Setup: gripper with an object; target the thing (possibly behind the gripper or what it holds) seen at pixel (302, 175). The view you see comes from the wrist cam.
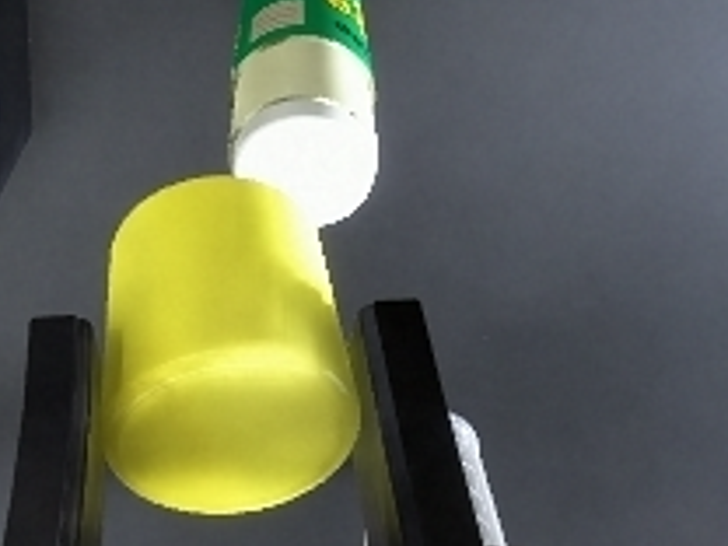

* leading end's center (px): x=216, y=257
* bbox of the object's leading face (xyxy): [111, 175, 319, 329]
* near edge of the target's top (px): x=307, y=116
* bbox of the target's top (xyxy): [231, 116, 375, 230]
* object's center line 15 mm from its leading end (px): x=223, y=341
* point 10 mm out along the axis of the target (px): x=303, y=213
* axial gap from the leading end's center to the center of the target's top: 23.8 mm
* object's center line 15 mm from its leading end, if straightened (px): x=205, y=340
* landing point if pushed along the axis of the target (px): x=228, y=160
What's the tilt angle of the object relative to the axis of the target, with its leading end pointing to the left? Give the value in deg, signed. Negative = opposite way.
9
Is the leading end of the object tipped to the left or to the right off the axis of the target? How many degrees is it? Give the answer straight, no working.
9 degrees left
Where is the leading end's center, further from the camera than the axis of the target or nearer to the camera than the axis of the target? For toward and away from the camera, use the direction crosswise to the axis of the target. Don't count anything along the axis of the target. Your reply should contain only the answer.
nearer
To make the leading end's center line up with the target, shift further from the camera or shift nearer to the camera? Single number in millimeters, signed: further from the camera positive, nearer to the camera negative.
2.3
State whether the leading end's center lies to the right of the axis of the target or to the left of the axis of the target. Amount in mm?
13.2 mm left
